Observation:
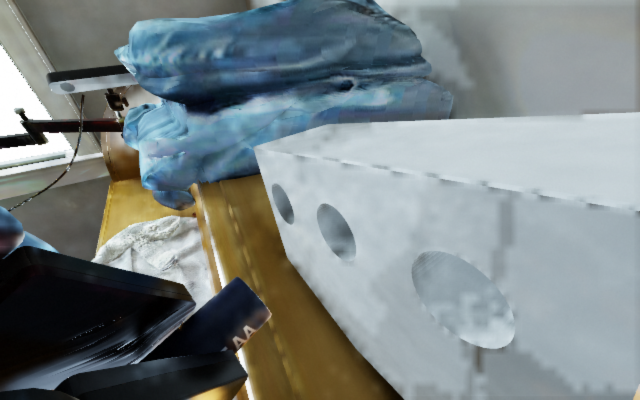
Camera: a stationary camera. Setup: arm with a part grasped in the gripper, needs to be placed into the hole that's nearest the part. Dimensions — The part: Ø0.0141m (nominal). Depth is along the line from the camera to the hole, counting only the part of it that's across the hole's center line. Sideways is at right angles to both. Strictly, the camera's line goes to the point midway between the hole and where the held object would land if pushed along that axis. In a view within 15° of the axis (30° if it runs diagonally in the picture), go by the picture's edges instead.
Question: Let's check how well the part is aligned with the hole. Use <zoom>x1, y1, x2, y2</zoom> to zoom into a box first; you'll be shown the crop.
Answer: <zoom>150, 140, 410, 400</zoom>
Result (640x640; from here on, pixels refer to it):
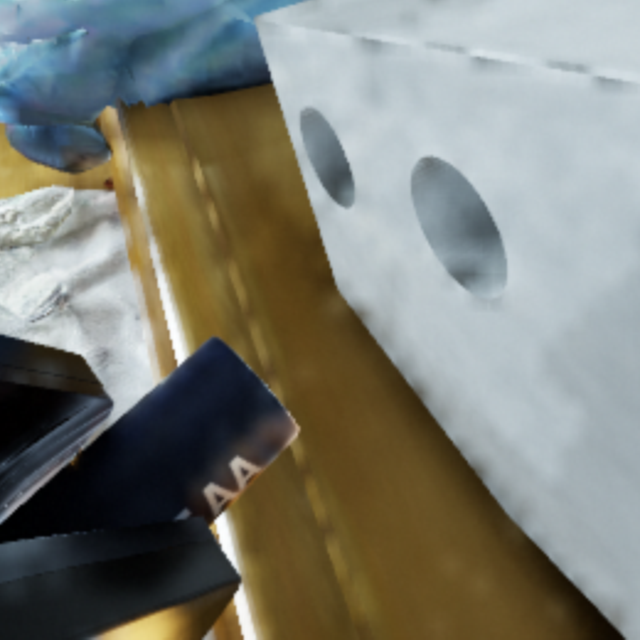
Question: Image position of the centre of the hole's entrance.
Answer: (455, 228)
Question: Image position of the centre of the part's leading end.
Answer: (258, 380)
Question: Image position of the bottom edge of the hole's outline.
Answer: (494, 298)
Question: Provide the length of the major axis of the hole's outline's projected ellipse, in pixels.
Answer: 158
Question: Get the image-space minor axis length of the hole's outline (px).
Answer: 69
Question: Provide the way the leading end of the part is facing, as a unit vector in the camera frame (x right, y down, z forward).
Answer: [0.67, -0.59, 0.46]
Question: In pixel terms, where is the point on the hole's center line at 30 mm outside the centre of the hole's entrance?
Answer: (233, 348)
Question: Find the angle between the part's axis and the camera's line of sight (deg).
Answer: 86.1
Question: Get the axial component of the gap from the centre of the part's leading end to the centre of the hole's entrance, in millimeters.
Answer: 29
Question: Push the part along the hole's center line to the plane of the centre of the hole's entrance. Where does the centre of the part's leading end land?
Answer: (466, 261)
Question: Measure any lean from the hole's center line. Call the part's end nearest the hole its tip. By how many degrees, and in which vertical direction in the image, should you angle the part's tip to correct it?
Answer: 14.9° down
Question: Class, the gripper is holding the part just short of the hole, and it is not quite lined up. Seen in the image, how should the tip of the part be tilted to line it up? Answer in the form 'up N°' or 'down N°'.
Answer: down 14.9°
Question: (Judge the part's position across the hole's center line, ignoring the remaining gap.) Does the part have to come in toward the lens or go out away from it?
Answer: in
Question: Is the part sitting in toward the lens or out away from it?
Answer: out
